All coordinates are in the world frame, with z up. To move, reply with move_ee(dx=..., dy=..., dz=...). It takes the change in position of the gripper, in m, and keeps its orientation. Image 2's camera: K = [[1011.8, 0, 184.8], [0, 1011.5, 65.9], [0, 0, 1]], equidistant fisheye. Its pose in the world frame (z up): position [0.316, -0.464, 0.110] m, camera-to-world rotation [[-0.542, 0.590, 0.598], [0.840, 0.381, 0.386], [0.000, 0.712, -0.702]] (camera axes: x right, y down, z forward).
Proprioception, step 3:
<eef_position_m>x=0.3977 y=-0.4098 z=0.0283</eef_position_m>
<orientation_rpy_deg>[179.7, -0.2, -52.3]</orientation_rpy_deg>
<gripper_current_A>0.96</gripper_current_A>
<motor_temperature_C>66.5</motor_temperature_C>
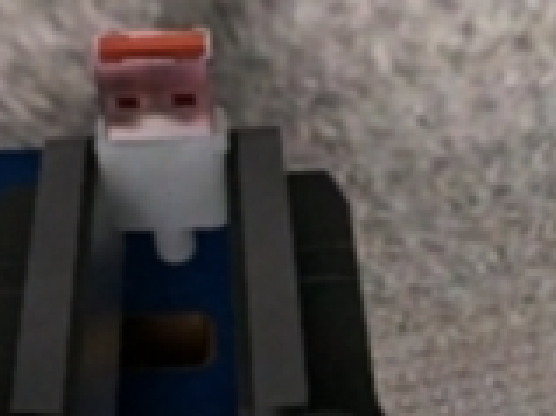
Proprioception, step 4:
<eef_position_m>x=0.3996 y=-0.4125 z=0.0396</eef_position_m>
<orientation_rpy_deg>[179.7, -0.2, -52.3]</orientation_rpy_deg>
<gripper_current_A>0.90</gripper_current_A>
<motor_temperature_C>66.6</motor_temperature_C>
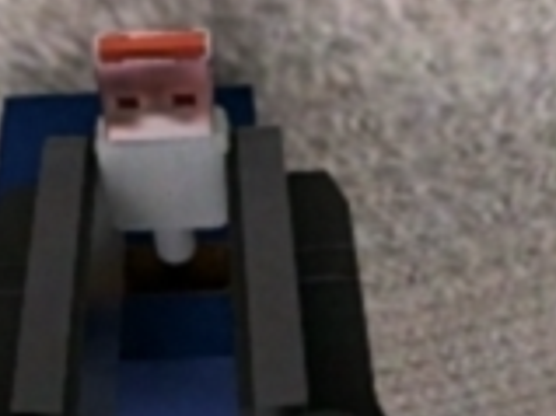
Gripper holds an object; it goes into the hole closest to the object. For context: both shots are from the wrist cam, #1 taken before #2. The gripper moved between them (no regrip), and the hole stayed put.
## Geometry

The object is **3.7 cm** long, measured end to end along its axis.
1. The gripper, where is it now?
x=0.3996 y=-0.4125 z=0.0396
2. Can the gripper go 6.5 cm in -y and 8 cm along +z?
move_ee(dx=0.0000, dy=-0.0650, dz=0.0800)
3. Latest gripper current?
0.90 A
